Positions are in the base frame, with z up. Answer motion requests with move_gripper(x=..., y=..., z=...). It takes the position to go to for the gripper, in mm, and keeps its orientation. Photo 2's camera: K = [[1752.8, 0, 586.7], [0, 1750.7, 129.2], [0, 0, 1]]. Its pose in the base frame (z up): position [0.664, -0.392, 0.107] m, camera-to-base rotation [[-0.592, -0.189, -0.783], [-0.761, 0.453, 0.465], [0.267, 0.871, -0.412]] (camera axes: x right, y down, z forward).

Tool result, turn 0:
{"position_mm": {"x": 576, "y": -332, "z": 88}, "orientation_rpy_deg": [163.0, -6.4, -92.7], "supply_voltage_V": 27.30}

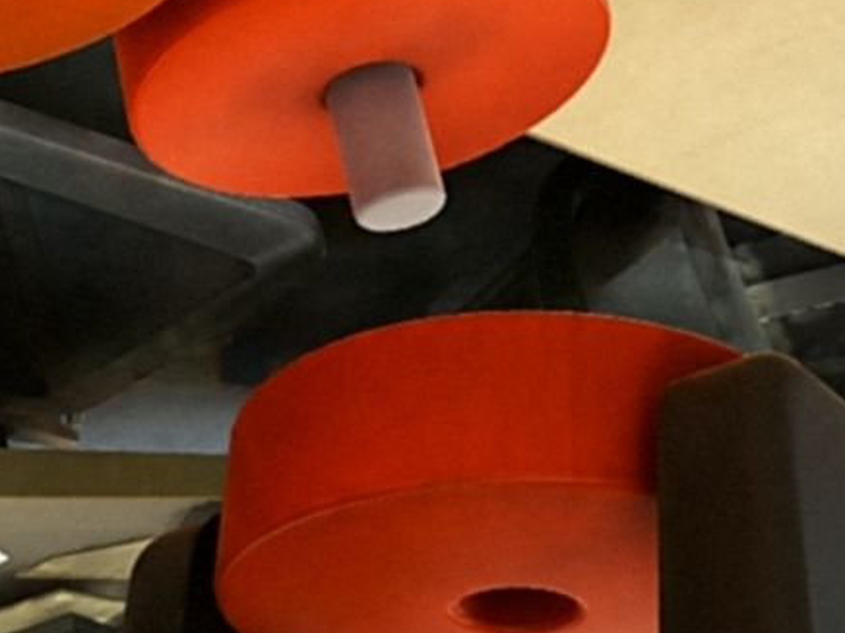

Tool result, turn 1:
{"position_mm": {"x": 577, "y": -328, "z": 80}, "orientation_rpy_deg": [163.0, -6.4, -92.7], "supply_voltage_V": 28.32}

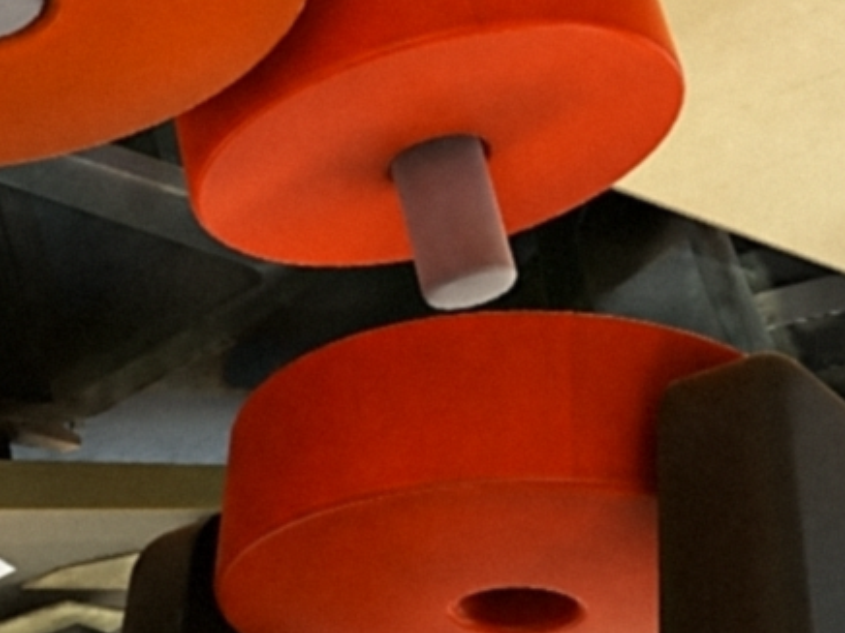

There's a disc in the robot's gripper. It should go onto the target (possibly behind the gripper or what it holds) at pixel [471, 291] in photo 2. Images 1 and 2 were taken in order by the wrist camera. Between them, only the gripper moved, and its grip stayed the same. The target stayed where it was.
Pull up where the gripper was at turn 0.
{"x": 576, "y": -332, "z": 88}
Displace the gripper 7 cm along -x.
move_gripper(x=507, y=-328, z=80)
